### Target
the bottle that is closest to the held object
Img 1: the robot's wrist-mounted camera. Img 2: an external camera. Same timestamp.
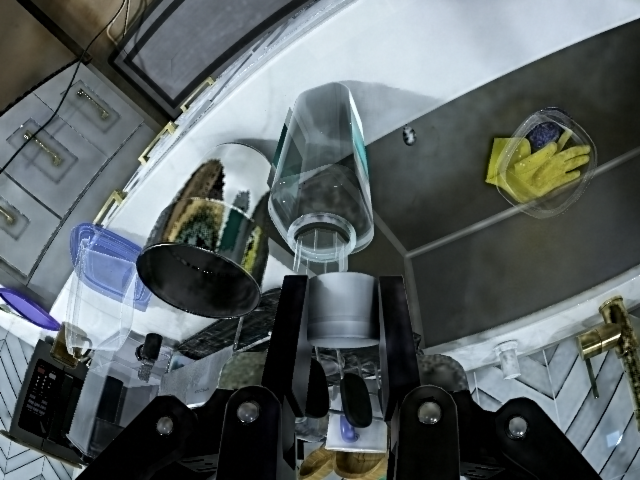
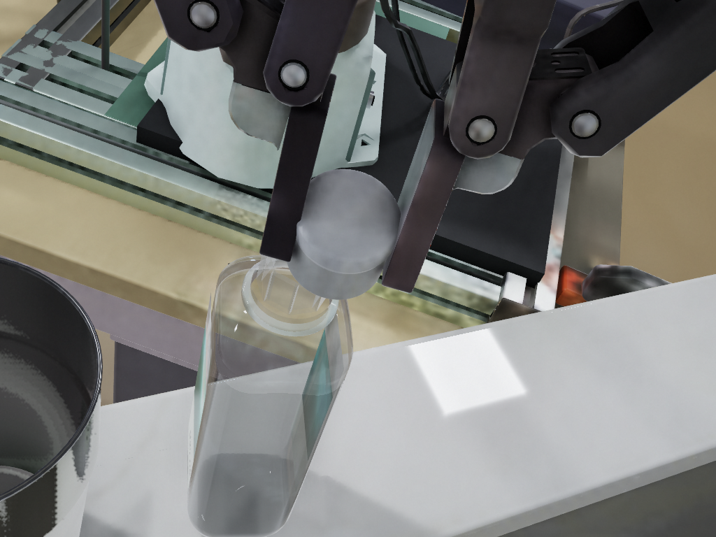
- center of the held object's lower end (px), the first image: (342, 284)
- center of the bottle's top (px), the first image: (319, 270)
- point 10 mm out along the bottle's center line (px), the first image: (318, 297)
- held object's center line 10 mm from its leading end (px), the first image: (342, 315)
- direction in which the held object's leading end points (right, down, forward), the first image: [0.02, -0.89, 0.45]
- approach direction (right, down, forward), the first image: [0.05, -0.75, 0.66]
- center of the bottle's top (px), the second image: (300, 258)
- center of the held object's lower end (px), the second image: (334, 255)
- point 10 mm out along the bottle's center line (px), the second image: (308, 229)
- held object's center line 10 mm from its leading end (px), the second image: (342, 234)
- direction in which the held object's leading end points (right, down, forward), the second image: [-0.19, 0.45, 0.87]
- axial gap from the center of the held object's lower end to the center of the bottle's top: 4.9 mm
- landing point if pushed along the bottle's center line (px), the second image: (330, 268)
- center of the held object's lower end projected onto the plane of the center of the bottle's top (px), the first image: (342, 271)

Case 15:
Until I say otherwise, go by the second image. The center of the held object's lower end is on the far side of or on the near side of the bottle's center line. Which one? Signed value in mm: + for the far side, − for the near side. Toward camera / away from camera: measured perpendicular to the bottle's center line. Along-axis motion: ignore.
-0.5

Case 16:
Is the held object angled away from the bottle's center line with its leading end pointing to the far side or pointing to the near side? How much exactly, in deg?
14.6 degrees to the far side

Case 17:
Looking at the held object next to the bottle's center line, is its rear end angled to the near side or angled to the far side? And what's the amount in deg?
14.6 degrees to the near side
